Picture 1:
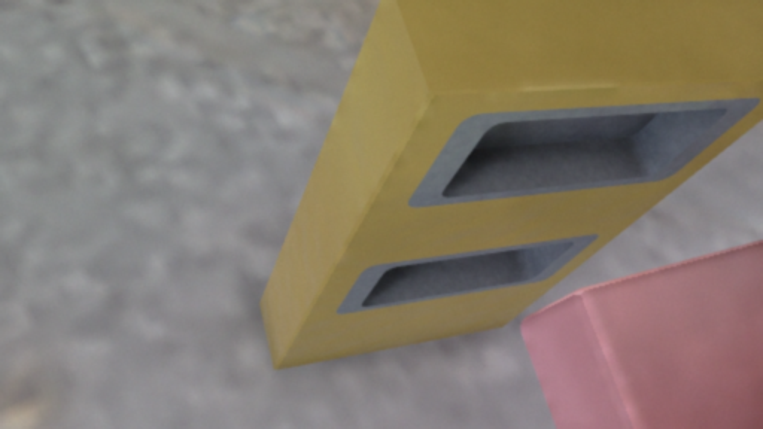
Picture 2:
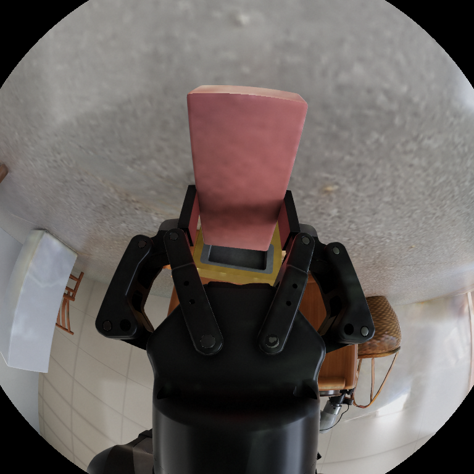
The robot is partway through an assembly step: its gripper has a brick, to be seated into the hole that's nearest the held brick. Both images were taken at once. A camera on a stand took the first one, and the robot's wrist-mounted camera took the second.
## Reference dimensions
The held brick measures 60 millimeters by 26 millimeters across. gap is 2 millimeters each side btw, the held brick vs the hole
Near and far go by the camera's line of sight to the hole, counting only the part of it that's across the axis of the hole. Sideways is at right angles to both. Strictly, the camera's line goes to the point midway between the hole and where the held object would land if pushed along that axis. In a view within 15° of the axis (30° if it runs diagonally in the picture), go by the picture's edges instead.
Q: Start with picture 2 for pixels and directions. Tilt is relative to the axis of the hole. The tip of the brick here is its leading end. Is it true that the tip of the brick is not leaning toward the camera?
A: No
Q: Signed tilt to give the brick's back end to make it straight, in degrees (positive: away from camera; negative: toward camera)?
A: -5.9°
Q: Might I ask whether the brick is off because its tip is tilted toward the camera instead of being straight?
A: Yes
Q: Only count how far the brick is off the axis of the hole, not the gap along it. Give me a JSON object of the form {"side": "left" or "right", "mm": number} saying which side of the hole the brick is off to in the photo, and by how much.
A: {"side": "left", "mm": 5.2}
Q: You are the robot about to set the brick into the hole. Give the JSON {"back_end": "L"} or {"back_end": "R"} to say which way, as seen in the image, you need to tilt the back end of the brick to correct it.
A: {"back_end": "R"}
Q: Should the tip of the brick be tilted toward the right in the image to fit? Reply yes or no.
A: no
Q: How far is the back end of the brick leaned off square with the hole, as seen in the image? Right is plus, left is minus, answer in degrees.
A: -4.6°
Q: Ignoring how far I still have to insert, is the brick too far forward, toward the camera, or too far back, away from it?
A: It's too far back.
